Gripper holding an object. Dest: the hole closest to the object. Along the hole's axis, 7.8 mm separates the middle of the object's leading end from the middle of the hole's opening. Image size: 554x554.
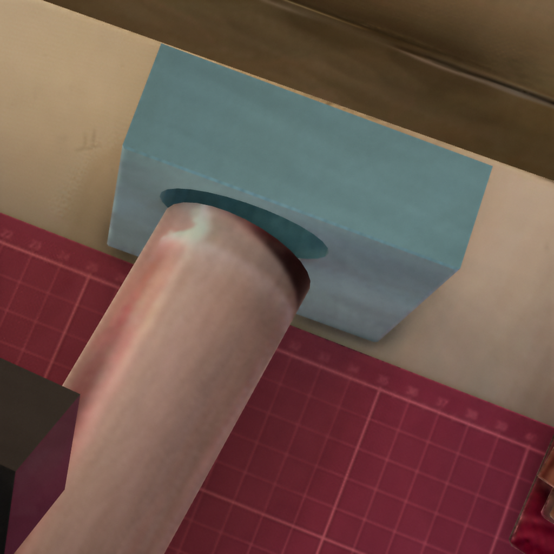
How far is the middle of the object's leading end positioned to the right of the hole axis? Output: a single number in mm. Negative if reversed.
+0.6

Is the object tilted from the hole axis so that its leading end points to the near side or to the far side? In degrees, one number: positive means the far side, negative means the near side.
+12.5

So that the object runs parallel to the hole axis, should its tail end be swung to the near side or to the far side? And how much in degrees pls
12.5 degrees to the far side

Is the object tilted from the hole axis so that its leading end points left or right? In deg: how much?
8.9 degrees right

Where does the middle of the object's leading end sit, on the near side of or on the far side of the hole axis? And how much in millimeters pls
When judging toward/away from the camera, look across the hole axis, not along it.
0.5 mm to the near side

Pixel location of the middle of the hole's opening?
[243, 224]

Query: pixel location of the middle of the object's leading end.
[236, 251]

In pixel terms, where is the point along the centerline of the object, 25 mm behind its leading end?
[194, 325]

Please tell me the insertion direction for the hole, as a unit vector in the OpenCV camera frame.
[0.32, -0.92, 0.24]

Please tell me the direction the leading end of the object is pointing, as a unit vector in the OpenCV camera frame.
[0.43, -0.79, 0.45]

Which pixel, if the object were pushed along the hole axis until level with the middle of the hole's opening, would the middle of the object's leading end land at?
[246, 224]
